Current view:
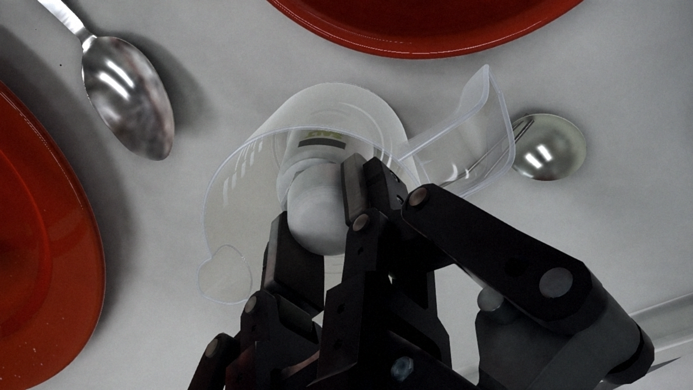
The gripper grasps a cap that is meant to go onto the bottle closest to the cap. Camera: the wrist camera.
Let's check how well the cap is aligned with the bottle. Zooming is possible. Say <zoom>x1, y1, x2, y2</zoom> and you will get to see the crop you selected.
<zoom>220, 100, 410, 290</zoom>
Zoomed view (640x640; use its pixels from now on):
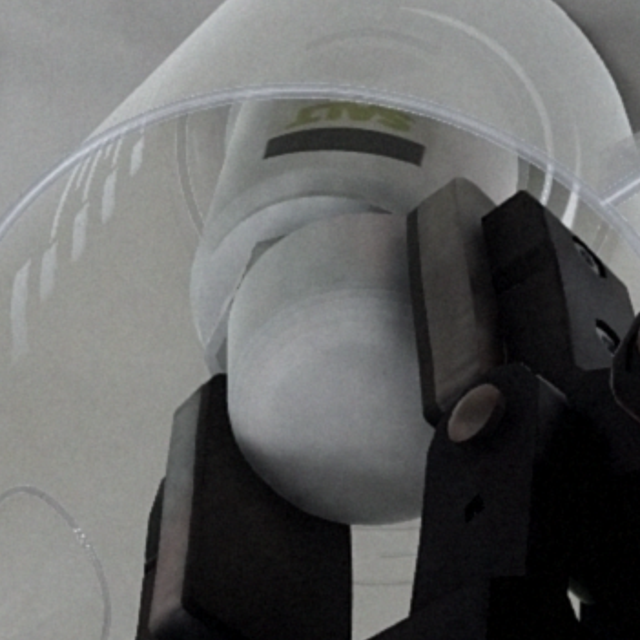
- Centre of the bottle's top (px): (317, 368)
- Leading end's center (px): (374, 345)
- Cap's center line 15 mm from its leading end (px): (366, 421)
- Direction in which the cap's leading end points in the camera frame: [0.03, -0.50, 0.87]
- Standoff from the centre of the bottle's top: 5.1 mm
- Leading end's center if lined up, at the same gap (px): (311, 390)
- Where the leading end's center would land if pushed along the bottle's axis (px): (379, 324)
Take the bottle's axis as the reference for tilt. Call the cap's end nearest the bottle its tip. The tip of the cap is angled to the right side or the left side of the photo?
It is angled to the left side.
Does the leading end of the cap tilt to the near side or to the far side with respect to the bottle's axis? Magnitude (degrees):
Near side, 2°
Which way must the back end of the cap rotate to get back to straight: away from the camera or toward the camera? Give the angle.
Toward the camera, 2°
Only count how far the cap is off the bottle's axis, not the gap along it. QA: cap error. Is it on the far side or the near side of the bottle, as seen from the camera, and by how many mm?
Near side, 7.4 mm
